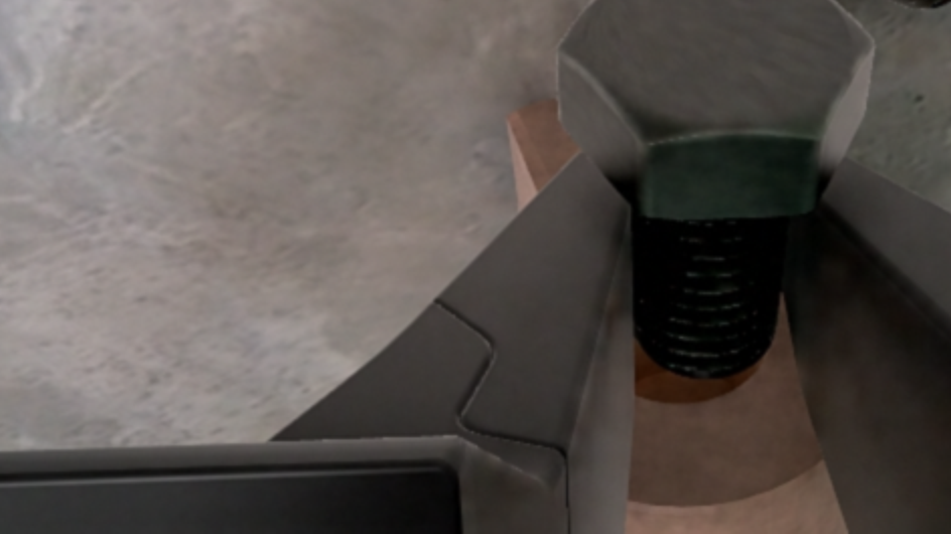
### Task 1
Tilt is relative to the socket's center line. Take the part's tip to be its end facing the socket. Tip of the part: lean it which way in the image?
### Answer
Right
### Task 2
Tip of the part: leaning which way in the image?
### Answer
Left
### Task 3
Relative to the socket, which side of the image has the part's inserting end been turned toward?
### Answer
Left
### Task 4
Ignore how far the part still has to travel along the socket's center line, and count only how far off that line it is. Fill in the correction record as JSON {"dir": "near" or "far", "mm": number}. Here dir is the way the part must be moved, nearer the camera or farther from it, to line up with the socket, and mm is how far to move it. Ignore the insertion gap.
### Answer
{"dir": "far", "mm": 10}
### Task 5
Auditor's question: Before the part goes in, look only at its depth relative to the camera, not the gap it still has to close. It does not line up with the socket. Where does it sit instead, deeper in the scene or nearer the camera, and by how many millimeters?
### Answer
Nearer the camera, 10 mm
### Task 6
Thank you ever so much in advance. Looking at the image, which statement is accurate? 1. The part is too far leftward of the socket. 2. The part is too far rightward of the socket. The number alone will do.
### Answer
2
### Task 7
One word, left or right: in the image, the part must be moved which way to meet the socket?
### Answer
left
